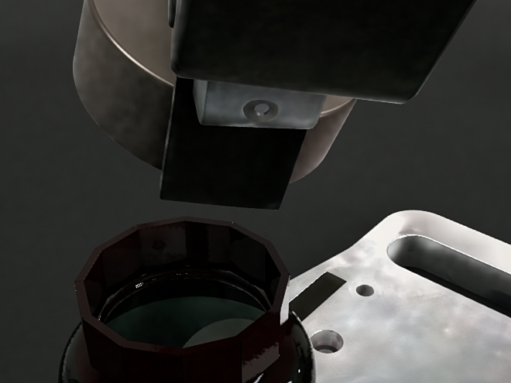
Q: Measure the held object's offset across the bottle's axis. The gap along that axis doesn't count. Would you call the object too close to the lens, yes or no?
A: No
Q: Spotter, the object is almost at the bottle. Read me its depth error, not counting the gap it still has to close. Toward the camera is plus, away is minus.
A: -9 mm
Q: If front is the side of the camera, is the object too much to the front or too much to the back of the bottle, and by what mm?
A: Too much to the back, 9 mm.
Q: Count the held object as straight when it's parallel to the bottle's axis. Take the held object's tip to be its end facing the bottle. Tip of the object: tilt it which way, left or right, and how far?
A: 17° to the right
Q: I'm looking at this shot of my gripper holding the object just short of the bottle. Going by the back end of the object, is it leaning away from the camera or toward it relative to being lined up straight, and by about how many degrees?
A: Toward the camera, 13°
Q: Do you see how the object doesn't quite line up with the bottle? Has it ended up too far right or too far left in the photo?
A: It's ended up too far right.
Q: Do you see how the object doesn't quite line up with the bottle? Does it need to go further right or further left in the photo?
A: It needs to go further left.
